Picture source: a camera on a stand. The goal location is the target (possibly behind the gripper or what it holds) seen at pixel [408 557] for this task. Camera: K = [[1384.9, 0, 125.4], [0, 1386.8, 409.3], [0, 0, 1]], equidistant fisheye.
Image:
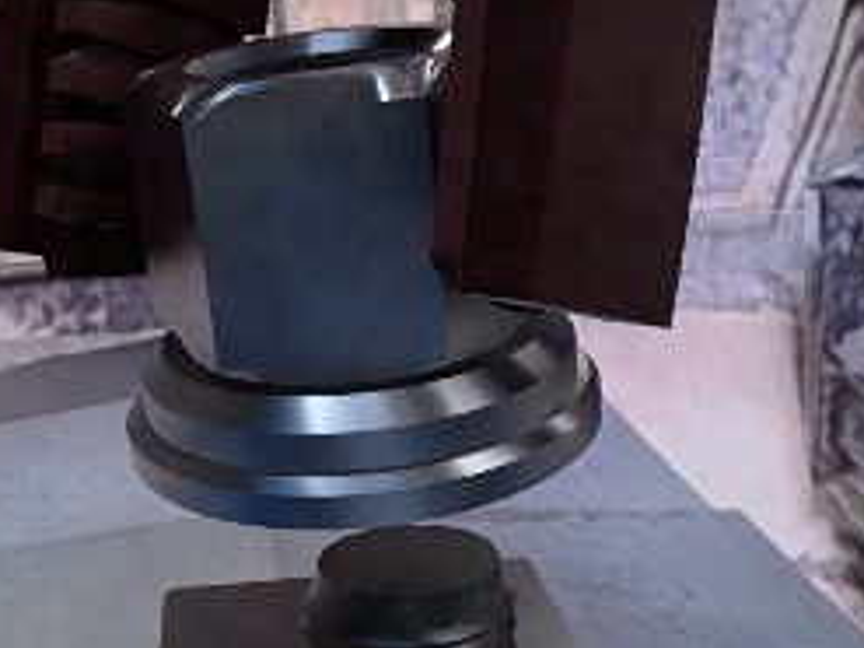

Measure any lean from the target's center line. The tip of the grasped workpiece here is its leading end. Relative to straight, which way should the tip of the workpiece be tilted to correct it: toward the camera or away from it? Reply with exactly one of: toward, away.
toward
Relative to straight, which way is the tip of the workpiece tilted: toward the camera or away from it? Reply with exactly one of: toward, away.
away
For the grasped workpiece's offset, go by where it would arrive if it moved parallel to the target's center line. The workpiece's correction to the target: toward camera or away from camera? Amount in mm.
Toward camera, 3 mm.
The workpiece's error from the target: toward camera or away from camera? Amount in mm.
Away from camera, 3 mm.
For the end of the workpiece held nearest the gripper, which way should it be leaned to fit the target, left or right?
right
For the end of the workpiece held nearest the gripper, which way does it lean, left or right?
left
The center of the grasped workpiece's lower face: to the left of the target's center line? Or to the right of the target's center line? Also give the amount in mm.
left, 2 mm
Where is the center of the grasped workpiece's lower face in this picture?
(365, 419)
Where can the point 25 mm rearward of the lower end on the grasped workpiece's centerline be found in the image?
(322, 49)
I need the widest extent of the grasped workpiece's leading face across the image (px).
471 px
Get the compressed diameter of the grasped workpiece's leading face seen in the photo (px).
188 px
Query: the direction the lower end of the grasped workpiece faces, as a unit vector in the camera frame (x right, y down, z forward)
[0.16, 0.92, 0.36]
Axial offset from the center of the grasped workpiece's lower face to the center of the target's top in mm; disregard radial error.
9 mm
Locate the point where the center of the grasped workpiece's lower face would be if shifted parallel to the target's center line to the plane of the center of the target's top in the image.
(372, 545)
